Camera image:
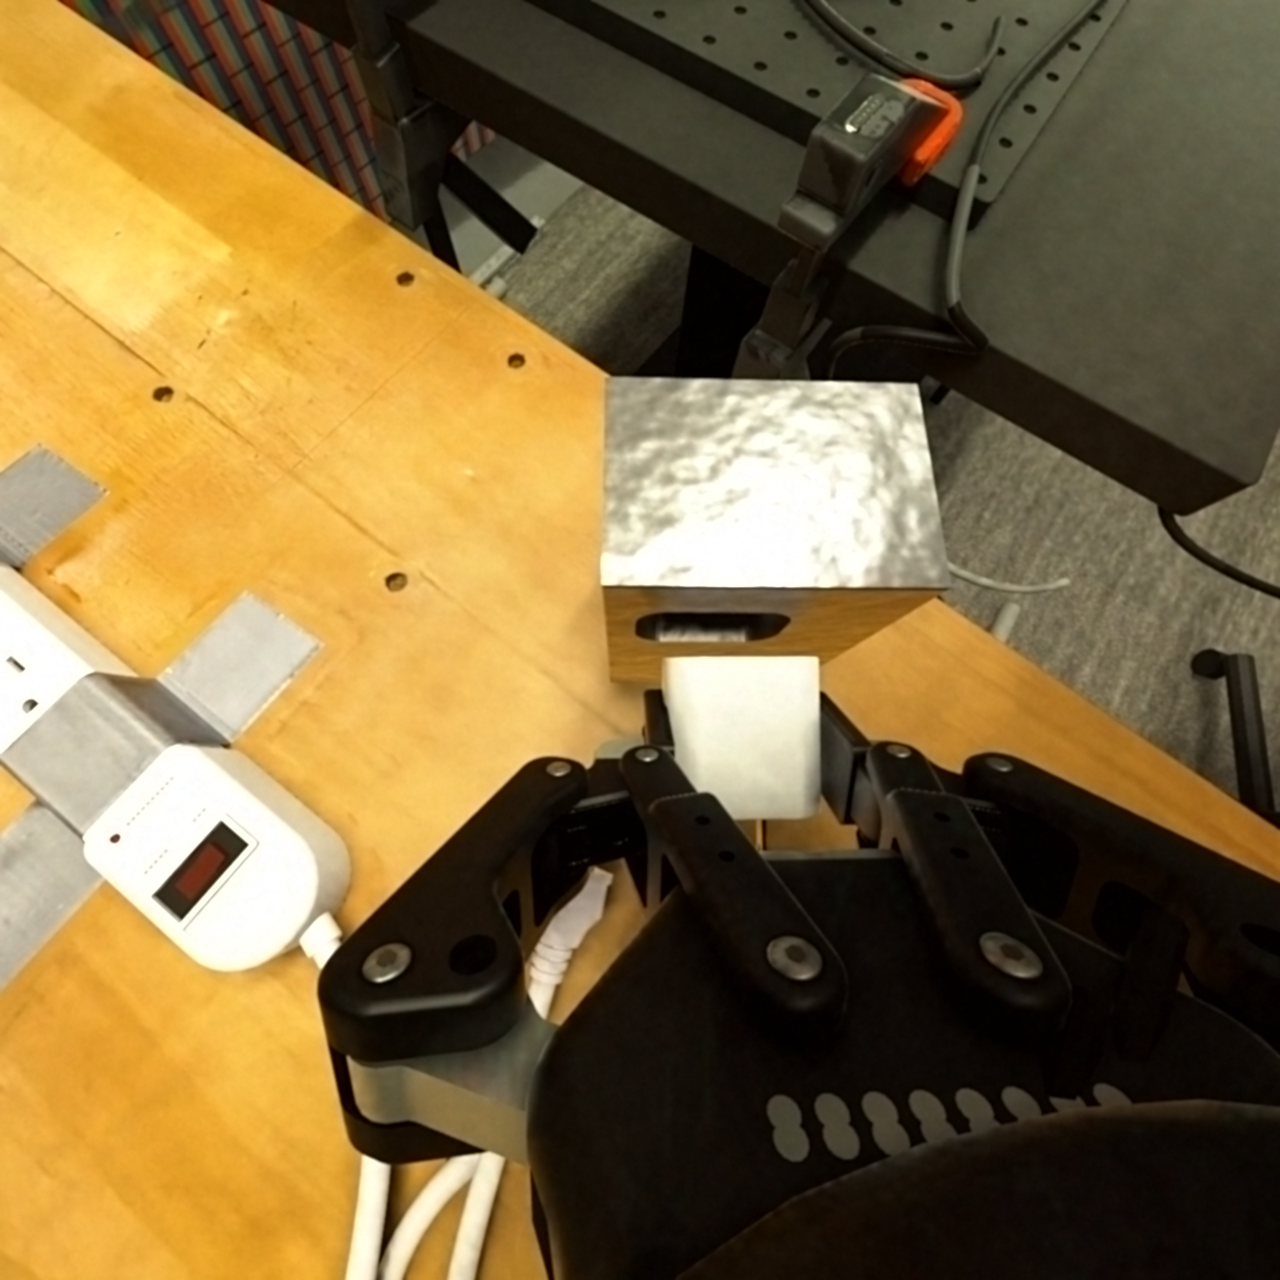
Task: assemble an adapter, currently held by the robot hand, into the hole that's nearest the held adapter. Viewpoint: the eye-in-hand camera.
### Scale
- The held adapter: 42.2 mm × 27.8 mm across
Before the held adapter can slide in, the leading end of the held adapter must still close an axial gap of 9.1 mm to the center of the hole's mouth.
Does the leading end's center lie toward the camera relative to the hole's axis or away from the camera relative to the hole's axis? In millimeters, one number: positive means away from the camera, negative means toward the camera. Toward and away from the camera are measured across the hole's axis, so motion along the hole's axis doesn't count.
-0.1
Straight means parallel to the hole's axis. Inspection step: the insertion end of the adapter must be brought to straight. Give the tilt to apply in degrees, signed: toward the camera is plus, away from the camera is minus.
-13.1°
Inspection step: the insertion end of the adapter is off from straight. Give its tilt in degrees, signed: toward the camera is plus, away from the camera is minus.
13.1°
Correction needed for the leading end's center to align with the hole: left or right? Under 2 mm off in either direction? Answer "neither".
left
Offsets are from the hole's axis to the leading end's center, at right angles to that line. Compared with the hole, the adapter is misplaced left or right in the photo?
Right
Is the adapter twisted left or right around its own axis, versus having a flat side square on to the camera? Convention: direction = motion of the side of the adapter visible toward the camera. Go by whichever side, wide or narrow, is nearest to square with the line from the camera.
right
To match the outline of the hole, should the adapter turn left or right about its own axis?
right
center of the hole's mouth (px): [710, 628]
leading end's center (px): [736, 657]
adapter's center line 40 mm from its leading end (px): [738, 799]
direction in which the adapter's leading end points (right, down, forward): [0.00, -1.00, 0.04]
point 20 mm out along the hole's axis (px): [712, 696]
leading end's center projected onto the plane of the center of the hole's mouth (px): [735, 626]
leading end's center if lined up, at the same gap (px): [711, 658]
